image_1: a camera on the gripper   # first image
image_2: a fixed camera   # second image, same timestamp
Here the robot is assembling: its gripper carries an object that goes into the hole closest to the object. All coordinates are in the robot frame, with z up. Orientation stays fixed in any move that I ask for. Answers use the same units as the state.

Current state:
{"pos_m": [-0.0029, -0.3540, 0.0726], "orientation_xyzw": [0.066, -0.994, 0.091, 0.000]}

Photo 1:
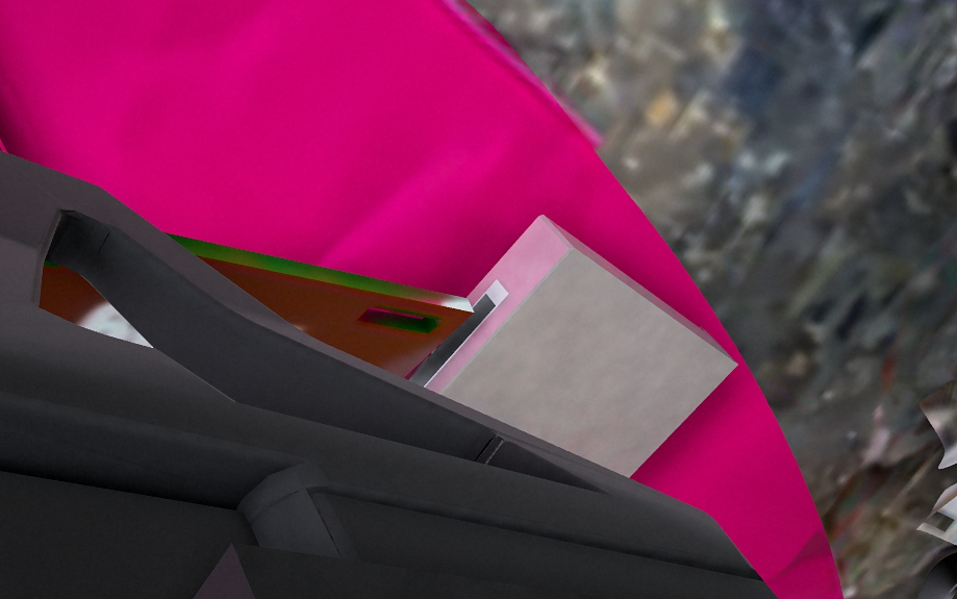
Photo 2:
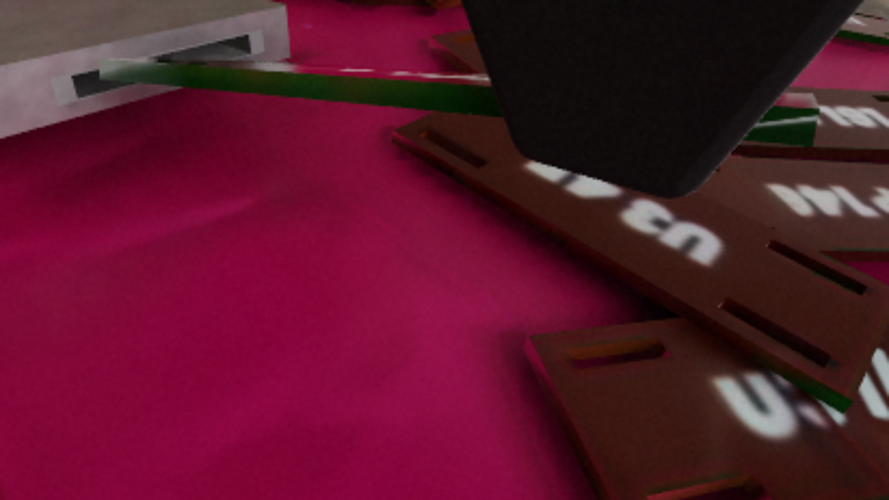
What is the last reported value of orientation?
[0.066, -0.994, 0.091, 0.000]
